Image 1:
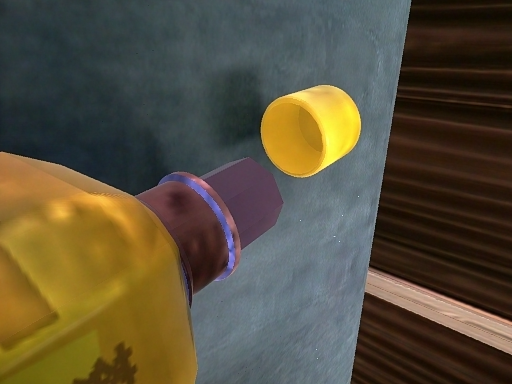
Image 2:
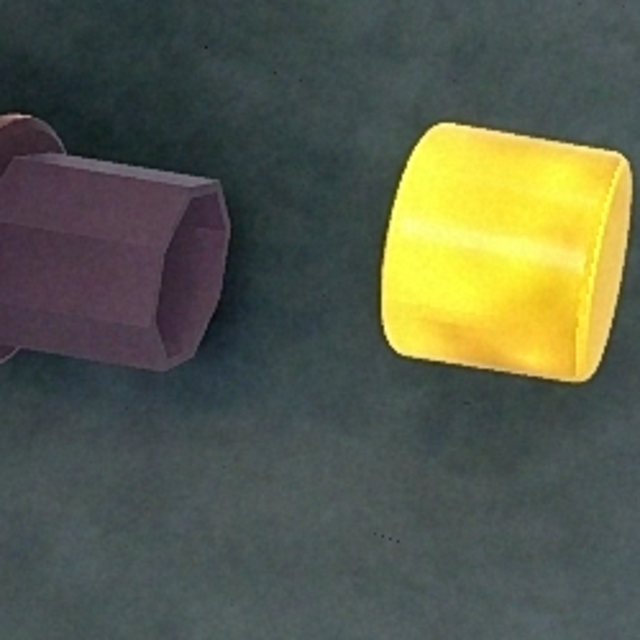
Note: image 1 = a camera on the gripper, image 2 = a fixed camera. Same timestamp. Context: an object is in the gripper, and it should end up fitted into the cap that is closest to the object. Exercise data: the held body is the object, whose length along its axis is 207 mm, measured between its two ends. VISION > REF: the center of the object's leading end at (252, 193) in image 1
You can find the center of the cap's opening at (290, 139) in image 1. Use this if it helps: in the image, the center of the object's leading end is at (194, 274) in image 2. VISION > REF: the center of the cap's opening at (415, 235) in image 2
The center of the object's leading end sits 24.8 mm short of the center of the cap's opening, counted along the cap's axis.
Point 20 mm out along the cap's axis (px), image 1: (253, 156)
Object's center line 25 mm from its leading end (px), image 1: (192, 228)
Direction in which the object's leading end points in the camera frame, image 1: [0.64, -0.38, 0.67]
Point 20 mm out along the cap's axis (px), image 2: (262, 210)
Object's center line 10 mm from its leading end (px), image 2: (114, 261)
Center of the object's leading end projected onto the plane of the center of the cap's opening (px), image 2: (391, 307)
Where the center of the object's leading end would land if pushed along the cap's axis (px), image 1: (298, 167)

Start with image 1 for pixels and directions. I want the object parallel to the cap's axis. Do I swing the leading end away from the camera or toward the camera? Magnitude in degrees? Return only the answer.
Toward, 1°
